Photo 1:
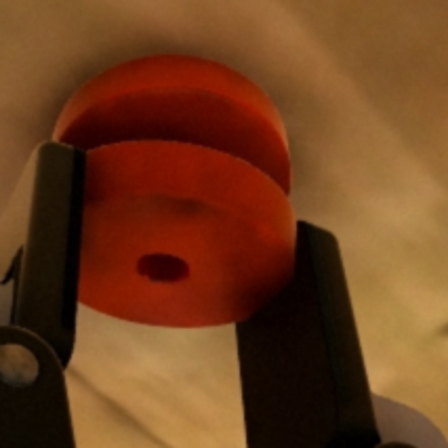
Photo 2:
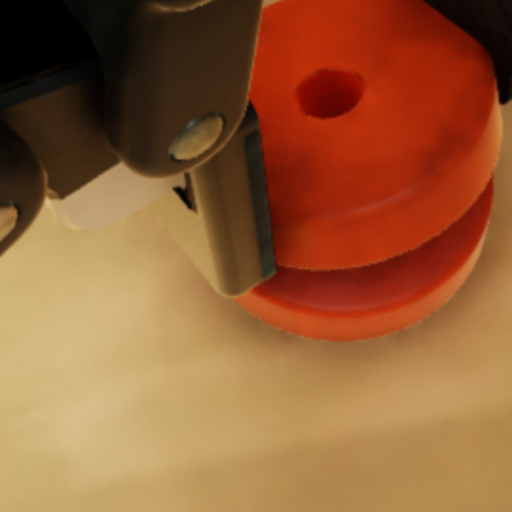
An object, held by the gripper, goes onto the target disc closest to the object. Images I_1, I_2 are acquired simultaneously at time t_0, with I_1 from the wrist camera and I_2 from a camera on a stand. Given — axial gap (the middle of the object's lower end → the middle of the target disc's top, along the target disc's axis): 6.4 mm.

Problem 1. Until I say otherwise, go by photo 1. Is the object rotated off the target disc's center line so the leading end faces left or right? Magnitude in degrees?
Right, 7°
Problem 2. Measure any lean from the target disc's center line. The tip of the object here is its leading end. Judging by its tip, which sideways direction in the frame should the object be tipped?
Left
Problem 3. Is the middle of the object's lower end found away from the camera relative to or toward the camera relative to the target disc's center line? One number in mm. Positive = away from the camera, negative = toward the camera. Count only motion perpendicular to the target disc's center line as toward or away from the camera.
-0.2
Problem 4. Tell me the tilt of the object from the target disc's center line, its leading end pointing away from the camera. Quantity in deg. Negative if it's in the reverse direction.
-16
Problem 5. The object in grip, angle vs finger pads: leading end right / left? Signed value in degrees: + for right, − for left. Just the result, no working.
0
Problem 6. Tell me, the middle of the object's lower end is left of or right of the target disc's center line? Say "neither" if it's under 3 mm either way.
neither
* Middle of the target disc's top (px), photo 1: [170, 186]
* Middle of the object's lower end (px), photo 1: [169, 213]
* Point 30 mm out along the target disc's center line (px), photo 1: [173, 335]
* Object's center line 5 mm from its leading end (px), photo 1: [165, 242]
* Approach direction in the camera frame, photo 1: [-0.02, -0.54, 0.84]
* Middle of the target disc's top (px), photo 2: [341, 173]
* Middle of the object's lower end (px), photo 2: [344, 147]
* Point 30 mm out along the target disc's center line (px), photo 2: [344, 35]
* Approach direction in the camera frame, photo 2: [0.01, 0.44, 0.90]
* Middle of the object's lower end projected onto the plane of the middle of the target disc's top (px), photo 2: [343, 172]
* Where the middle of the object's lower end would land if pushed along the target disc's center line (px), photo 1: [168, 185]
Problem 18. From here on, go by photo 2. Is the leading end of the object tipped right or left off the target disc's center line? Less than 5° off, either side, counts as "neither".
Right
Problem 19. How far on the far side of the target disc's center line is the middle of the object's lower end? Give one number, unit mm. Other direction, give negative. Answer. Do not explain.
+0.1
